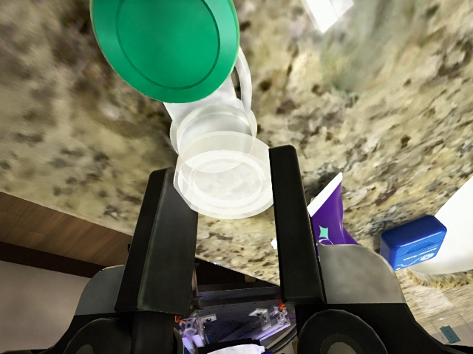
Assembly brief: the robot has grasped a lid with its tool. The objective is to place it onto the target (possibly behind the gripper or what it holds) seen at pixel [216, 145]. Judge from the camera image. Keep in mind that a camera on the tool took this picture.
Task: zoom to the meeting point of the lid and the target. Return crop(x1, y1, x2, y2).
crop(120, 80, 290, 250)
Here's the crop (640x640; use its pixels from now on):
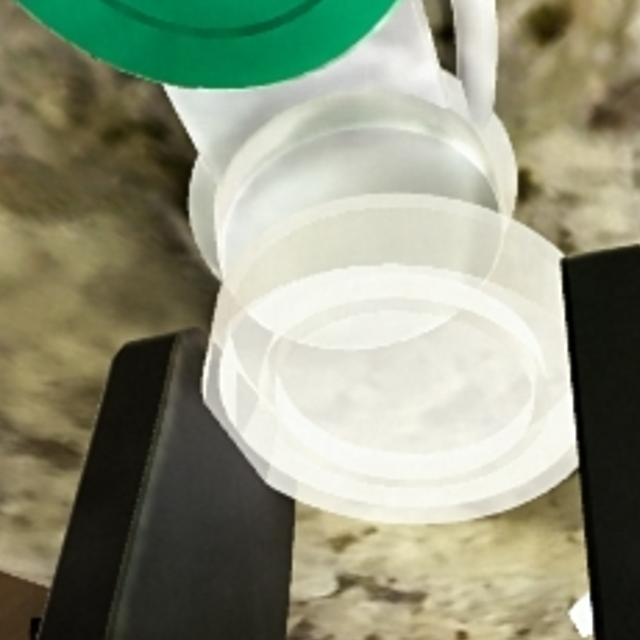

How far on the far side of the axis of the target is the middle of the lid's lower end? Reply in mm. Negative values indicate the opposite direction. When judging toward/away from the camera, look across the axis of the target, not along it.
2.4

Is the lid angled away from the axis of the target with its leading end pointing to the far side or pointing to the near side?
near side

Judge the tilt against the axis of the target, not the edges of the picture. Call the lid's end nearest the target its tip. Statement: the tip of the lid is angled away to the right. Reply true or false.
true

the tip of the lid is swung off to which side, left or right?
right

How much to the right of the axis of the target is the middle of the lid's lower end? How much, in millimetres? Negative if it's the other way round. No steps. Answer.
1.7

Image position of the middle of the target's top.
(365, 247)

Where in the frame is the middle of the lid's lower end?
(408, 347)

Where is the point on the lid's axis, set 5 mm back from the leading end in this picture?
(405, 392)

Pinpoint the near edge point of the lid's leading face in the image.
(371, 190)

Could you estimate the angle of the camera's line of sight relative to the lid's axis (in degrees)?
46°

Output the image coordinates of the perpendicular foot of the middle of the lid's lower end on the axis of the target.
(383, 331)

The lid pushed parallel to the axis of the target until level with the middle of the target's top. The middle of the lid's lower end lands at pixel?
(388, 263)
